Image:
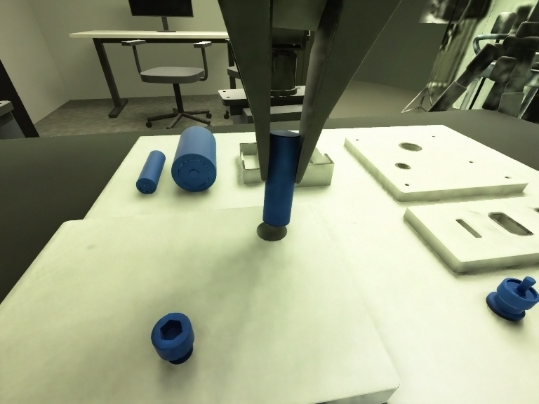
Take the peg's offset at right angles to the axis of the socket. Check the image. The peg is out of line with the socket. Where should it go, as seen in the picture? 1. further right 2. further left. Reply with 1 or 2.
2
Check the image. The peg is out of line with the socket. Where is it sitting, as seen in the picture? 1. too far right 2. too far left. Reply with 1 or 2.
1
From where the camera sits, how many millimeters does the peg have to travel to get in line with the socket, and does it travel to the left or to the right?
2 mm, to the left
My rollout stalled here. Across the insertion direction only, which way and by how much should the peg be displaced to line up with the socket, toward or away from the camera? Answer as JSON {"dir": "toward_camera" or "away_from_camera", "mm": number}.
{"dir": "toward_camera", "mm": 4}
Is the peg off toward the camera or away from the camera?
away from the camera
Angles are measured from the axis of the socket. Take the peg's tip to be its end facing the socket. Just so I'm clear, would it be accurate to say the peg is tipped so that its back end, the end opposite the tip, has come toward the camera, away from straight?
No
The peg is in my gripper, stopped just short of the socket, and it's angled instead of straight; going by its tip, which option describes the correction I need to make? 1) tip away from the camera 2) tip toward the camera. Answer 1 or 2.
1
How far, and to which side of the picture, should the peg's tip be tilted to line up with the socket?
3° to the right
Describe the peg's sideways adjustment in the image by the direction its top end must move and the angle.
Left, 3°
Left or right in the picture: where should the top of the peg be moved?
Left
